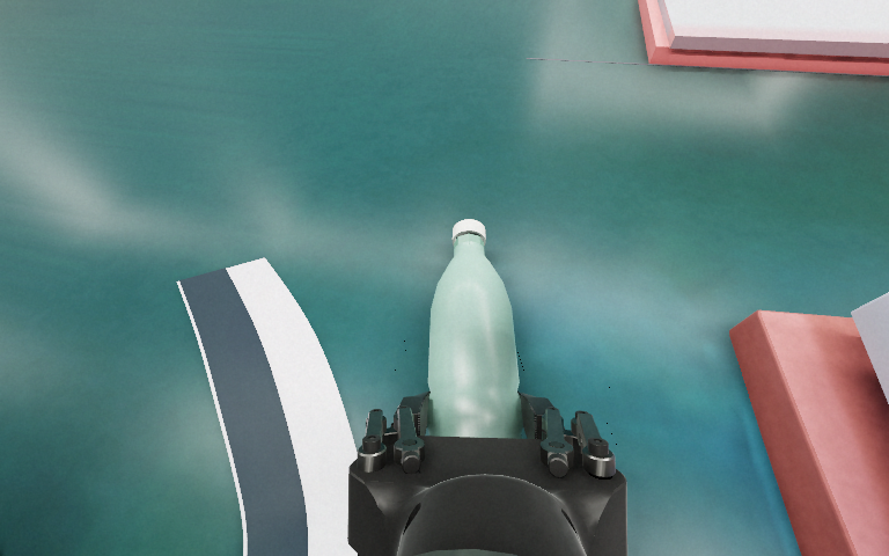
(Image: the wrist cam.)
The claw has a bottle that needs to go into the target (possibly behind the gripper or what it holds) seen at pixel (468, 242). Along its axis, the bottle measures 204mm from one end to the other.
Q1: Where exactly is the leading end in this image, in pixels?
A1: (468, 243)

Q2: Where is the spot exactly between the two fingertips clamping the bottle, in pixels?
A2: (473, 395)

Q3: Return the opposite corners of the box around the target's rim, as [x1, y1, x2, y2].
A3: [454, 232, 483, 251]

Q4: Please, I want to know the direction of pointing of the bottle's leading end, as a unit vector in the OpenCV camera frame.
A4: [0.01, -0.85, 0.52]

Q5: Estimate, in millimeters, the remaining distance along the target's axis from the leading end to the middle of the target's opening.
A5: 14.8 mm

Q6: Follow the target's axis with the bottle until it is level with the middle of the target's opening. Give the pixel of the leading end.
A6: (468, 230)

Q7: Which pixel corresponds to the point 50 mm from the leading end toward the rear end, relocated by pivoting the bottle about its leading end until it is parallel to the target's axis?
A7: (468, 292)

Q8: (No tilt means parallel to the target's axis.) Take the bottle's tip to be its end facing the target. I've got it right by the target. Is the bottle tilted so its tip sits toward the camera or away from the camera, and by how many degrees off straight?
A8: Tip toward the camera, 4.2°

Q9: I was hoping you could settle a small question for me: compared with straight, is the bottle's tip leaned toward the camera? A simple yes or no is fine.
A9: Yes

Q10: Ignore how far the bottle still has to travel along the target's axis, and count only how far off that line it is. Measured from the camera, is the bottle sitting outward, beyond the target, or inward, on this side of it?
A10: Inward

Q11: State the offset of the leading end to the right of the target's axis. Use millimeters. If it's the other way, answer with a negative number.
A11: -0.1

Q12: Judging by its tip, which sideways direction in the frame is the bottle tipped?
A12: Left

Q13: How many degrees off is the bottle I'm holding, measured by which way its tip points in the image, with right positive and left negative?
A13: -1.5°
